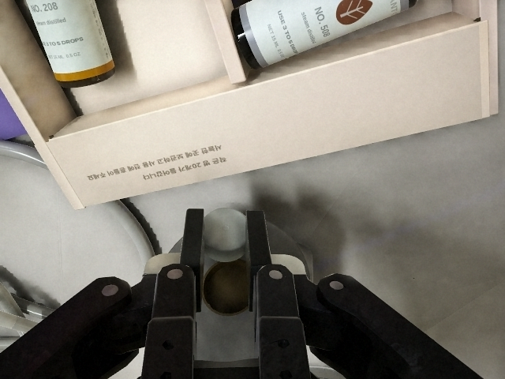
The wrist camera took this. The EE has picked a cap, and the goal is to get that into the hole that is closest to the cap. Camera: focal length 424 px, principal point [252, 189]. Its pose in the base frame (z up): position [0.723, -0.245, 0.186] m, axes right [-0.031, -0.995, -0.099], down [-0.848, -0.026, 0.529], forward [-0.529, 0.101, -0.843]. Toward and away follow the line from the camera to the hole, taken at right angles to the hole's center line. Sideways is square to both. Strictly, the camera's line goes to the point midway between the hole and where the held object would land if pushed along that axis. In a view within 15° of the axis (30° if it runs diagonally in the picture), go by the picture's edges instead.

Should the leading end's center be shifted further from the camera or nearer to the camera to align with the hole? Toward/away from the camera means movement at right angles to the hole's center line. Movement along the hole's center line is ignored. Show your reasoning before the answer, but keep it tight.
Leading end at [225, 239], hole at [229, 285]
Gap along the axis ≈ 13.8 mm
Pushed straight in, it lands at [231, 251]
Its miss has a component of 28.2 px further from the camera
Scale that way ≈ 2.01 px/mm
Offset = 28.2 / 2.01 = 14.0 mm
Final answer: Nearer

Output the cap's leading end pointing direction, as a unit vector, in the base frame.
[-0.92, 0.13, -0.37]

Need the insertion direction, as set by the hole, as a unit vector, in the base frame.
[-0.88, -0.09, -0.46]

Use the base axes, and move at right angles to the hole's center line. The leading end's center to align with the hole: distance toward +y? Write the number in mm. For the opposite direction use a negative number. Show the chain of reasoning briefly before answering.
Move to the right ≈ -8.6 mm, along [0.33, -0.82, -0.47]
Move further from the camera ≈ -14.0 mm, along [0.33, 0.56, -0.76]
y: -8.6 × -0.82 + -14.0 × 0.56 = -0.8 mm
Final answer: -0.8

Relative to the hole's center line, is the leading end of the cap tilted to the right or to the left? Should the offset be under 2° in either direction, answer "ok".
Left
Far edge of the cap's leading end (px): [214, 220]
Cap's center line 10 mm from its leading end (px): [225, 228]
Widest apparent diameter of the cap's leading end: 50 px
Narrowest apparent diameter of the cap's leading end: 44 px
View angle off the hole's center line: 22°
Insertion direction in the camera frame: [0.17, 0.51, 0.84]
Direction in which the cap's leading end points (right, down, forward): [-0.07, 0.58, 0.81]
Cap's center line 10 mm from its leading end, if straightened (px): [219, 229]
